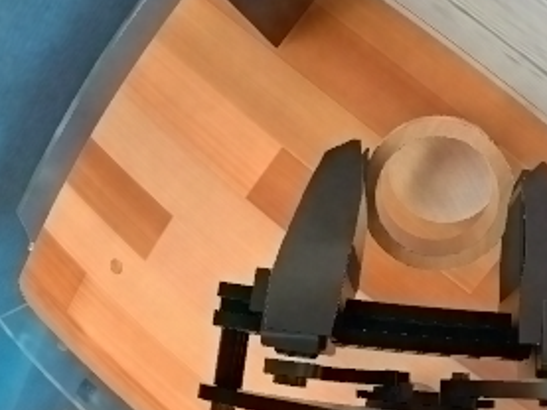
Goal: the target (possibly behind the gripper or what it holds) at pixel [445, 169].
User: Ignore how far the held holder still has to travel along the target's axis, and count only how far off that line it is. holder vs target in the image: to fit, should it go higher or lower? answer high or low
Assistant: high
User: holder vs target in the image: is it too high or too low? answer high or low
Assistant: low
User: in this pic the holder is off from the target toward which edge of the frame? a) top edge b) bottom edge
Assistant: b
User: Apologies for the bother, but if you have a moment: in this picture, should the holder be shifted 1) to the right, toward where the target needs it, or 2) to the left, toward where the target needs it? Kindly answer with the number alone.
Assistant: 1
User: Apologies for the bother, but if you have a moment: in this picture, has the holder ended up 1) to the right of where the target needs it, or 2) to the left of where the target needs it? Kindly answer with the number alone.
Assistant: 2
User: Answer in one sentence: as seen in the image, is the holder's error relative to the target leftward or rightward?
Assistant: Its error is leftward.
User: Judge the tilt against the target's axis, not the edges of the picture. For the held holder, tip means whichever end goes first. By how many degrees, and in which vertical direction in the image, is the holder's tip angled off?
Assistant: 7.6° up
